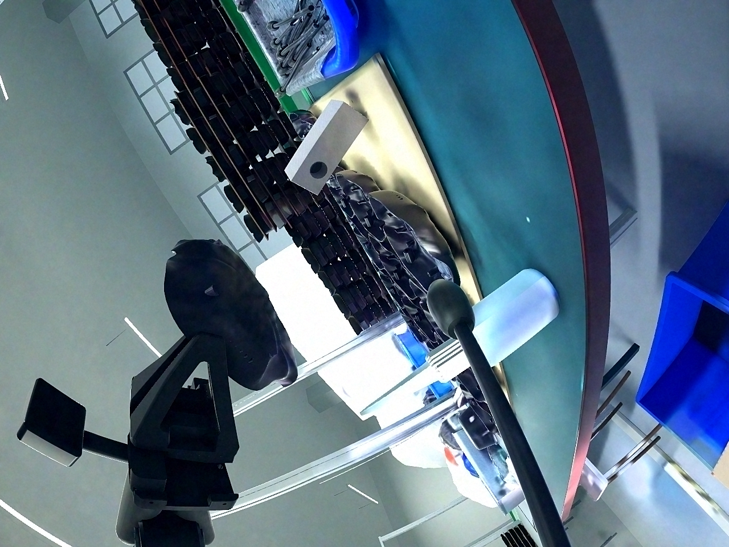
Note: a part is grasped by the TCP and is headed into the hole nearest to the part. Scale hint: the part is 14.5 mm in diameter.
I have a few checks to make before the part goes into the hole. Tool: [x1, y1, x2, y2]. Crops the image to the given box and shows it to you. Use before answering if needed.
[200, 90, 540, 430]
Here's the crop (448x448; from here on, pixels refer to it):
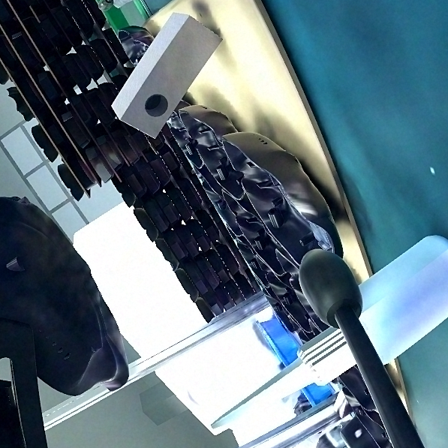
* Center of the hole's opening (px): (156,105)
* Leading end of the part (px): (316,262)
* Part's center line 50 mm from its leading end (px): (371,376)
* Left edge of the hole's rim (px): (144,107)
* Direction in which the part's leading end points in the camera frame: [-0.03, -0.42, 0.91]
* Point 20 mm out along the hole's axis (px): (164,113)
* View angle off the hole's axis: 21 degrees
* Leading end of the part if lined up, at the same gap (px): (309,268)
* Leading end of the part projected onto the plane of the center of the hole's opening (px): (159,102)
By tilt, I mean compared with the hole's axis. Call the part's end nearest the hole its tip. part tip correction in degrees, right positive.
-19
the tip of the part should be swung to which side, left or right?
left
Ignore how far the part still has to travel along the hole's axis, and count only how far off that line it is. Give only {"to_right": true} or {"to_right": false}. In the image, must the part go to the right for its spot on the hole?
{"to_right": false}
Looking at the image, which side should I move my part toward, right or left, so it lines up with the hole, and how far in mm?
Left, 2.2 mm
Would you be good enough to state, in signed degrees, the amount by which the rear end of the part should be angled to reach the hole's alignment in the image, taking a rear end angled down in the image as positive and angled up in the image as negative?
+10°
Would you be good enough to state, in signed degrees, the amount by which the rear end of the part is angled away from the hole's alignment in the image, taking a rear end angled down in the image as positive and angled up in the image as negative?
-10°
